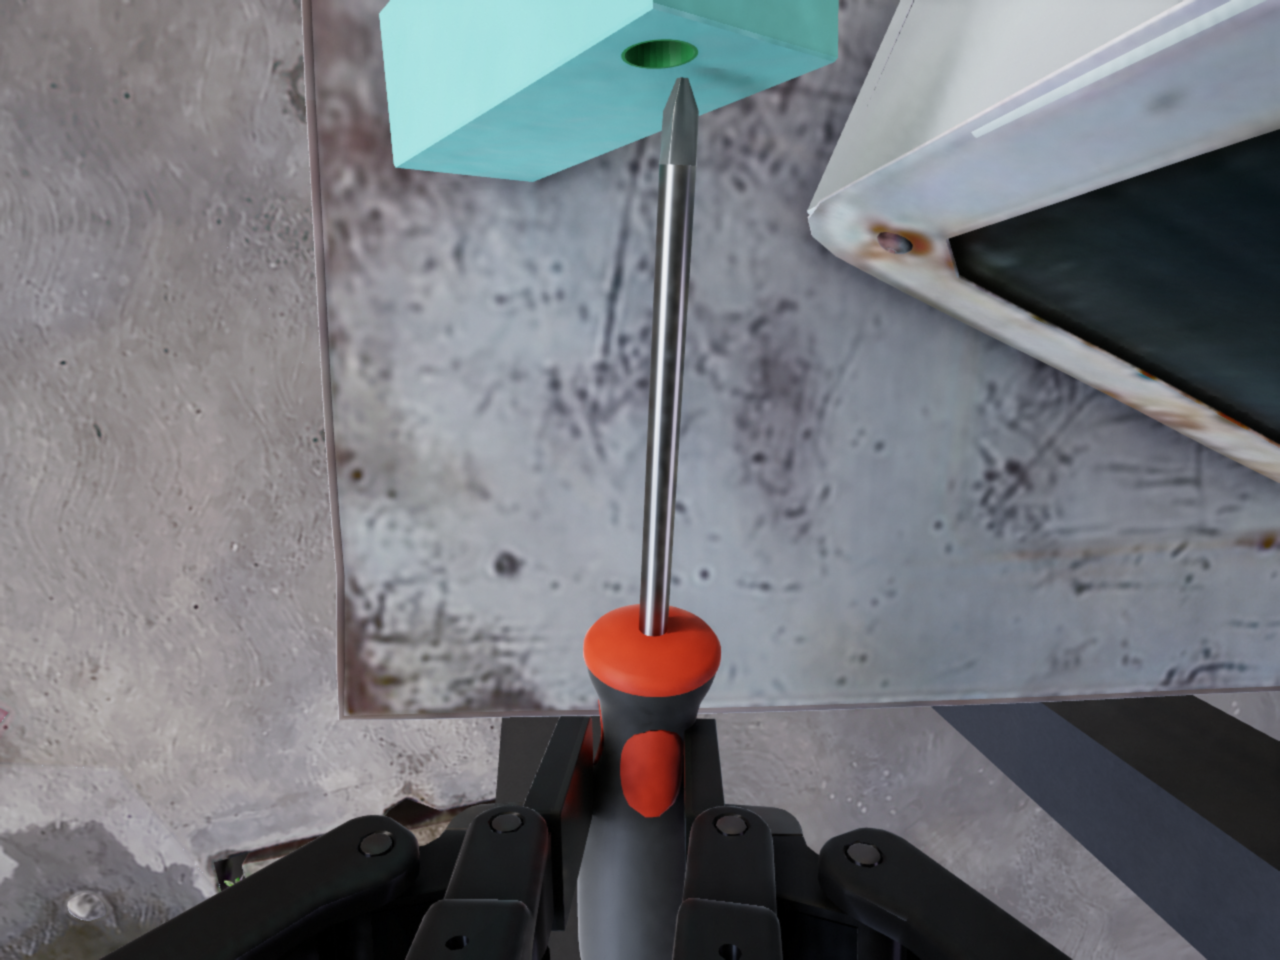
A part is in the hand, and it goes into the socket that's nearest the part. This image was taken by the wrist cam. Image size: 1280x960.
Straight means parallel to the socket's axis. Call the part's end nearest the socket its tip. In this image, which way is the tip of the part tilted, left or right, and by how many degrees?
Right, 5 degrees

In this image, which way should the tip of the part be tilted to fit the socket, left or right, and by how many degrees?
Left, 5 degrees

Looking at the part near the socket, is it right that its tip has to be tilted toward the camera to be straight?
No

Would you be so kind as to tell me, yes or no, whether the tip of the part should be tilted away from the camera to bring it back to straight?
Yes

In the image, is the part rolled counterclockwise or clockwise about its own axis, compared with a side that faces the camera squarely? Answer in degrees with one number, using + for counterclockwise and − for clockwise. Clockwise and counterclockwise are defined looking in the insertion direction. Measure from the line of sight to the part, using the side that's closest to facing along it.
-24

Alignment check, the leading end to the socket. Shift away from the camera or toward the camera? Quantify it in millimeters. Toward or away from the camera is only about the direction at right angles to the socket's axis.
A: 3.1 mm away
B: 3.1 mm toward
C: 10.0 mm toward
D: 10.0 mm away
B

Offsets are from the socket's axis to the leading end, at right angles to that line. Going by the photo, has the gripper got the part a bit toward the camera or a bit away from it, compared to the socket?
A bit away from the camera, 3.1 mm.

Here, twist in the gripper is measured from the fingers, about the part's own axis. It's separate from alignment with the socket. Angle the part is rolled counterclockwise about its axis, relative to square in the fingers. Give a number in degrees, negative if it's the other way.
-25

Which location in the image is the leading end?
(682, 77)

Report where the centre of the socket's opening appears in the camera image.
(659, 54)

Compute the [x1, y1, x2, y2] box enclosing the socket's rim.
[624, 40, 694, 67]

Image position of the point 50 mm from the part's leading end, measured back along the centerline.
(665, 401)

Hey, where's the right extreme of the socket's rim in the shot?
(694, 52)

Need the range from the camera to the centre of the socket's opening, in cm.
12.2 cm

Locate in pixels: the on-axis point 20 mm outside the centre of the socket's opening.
(664, 200)

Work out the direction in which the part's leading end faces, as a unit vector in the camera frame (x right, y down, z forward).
[0.04, -0.93, -0.38]

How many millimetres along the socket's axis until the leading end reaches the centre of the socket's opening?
2.3 mm

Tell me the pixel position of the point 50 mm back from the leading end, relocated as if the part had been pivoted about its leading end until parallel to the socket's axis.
(691, 412)

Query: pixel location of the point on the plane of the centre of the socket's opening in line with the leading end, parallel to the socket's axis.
(682, 61)

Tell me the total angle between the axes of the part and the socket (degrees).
12°
